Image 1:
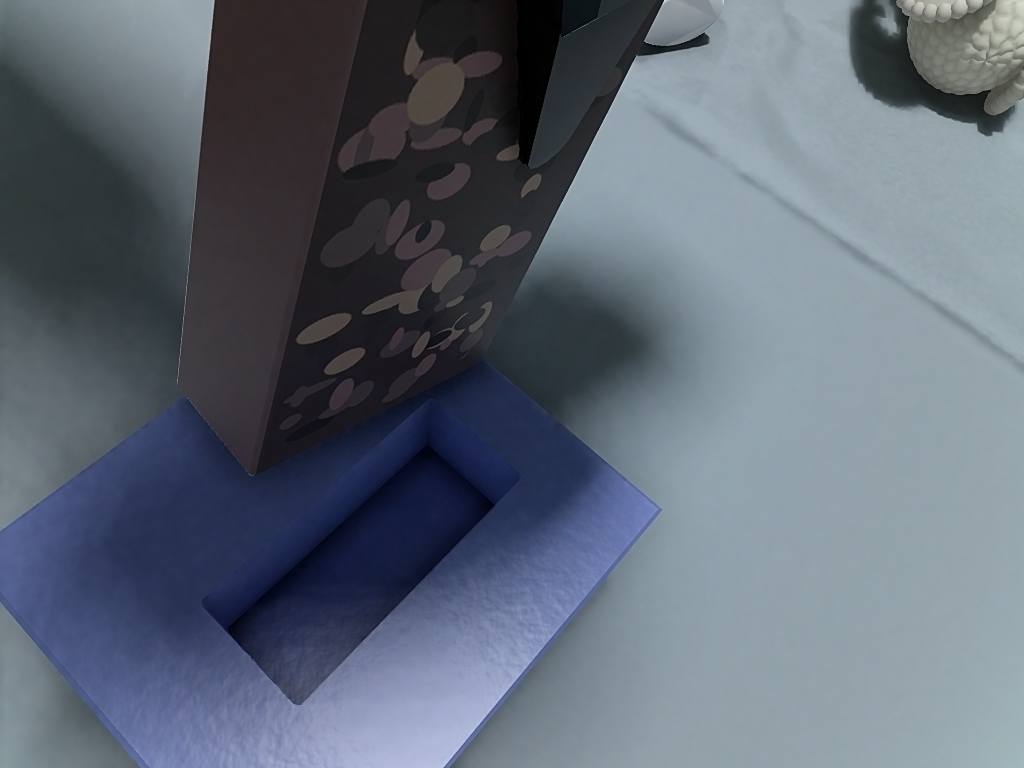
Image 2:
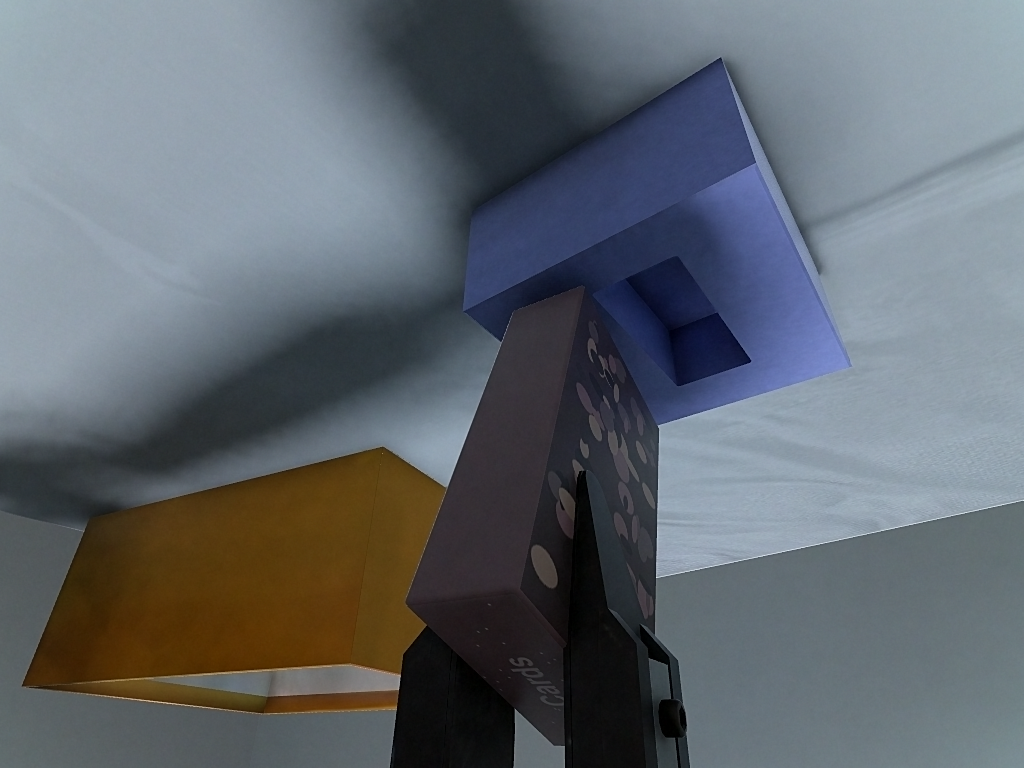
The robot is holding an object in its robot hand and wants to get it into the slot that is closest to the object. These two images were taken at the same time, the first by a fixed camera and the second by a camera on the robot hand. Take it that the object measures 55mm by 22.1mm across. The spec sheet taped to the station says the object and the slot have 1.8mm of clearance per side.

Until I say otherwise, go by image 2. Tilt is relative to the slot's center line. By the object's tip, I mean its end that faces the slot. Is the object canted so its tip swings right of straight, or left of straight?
Right
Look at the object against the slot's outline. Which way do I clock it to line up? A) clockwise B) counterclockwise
B
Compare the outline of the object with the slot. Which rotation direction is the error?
Clockwise
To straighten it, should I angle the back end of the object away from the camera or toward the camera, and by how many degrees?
Away from the camera, 18 degrees
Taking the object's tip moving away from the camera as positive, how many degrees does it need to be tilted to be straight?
-18°
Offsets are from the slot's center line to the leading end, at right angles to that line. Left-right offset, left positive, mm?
27 mm
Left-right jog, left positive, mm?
-27 mm
